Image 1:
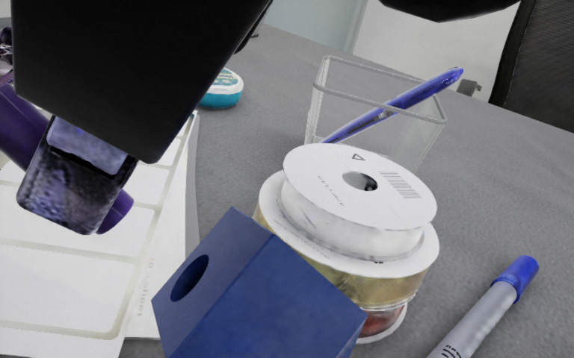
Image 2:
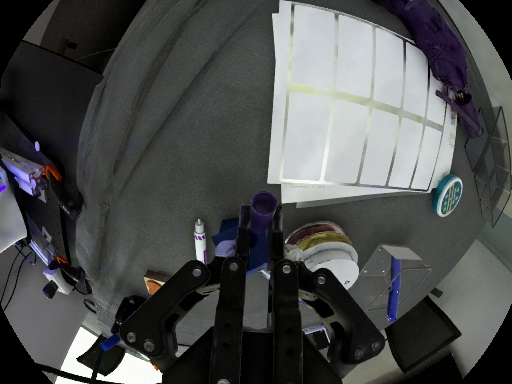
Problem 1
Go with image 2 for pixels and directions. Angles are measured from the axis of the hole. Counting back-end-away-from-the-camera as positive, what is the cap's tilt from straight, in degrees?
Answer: -8 degrees
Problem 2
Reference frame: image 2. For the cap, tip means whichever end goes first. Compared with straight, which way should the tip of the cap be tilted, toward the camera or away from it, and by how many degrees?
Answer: Toward the camera, 8°
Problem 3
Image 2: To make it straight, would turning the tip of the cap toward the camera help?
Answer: Yes
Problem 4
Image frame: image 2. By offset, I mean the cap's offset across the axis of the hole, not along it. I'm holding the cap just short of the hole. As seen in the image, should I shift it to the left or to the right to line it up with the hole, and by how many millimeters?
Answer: To the left, 5 mm
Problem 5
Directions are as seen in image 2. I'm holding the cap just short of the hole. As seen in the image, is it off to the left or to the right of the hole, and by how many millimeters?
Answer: To the right, 5 mm
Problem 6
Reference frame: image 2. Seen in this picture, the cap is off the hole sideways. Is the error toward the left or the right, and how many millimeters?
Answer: Toward the right, 5 mm
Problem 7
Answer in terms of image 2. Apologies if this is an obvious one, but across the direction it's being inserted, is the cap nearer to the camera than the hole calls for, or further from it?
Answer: further
